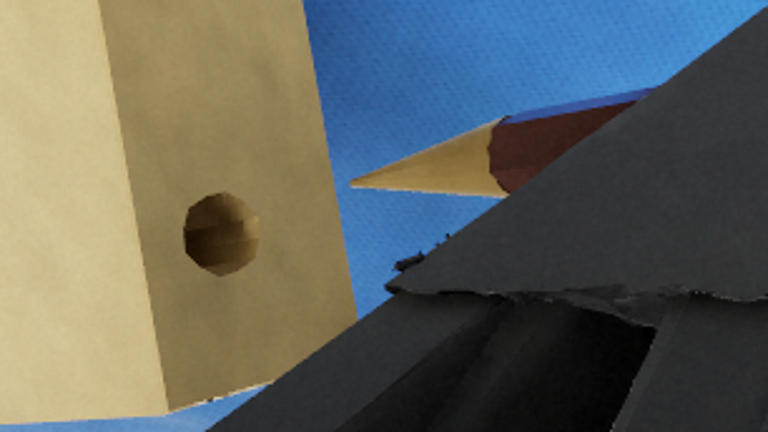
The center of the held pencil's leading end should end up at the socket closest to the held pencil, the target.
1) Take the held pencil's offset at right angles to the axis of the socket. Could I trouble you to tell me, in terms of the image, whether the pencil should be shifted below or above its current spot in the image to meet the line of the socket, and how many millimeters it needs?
Below, 2 mm

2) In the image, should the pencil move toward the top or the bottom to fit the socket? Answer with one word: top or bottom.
bottom

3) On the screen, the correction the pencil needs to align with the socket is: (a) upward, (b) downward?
(b) downward

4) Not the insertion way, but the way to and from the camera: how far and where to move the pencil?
2 mm closer to the camera

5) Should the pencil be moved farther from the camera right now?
No

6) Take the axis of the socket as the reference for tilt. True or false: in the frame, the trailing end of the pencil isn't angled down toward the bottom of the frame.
False
